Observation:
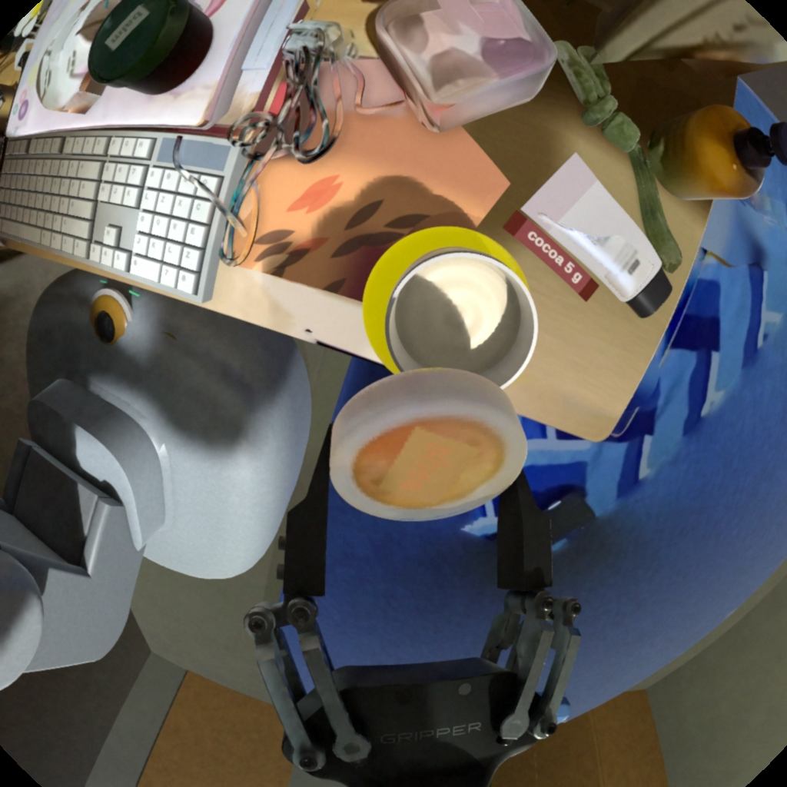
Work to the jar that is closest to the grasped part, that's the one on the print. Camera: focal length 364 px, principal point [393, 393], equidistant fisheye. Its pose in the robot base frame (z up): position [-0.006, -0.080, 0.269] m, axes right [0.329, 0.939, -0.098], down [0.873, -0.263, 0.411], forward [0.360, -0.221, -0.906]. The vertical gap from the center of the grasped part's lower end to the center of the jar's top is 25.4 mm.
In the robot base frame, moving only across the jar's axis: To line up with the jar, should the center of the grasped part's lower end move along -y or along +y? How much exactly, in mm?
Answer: +y, 24 mm
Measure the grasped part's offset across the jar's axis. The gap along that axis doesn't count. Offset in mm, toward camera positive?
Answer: -33 mm
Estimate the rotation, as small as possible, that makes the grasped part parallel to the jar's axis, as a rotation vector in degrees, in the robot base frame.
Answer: [3, -20, 0]
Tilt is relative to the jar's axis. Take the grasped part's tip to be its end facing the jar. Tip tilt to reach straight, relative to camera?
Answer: 19° away from the camera.
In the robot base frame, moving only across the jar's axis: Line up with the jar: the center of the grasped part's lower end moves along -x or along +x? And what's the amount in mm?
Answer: -x, 29 mm
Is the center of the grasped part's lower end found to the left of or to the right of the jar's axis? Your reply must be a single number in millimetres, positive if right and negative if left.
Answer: -18
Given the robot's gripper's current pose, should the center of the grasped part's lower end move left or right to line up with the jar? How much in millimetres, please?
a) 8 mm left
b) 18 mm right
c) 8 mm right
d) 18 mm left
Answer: b
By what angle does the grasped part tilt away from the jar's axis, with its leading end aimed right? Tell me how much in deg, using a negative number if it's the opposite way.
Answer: -7
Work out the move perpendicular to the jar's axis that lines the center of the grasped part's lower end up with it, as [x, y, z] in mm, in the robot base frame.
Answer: [-29.0, 24.1, 0.0]
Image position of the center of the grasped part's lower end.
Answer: [425, 440]
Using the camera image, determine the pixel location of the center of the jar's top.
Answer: [462, 330]
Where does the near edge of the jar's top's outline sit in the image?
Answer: [455, 252]
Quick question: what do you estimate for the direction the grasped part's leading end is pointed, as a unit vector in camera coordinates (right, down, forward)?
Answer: [-0.07, -0.67, 0.74]
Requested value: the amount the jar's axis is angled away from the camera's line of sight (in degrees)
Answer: 15°
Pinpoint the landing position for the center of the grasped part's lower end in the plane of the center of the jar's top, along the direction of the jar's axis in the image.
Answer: [426, 409]
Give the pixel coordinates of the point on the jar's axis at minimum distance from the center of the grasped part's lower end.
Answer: [469, 350]
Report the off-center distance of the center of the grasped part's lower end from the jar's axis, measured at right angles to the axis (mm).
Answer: 38 mm
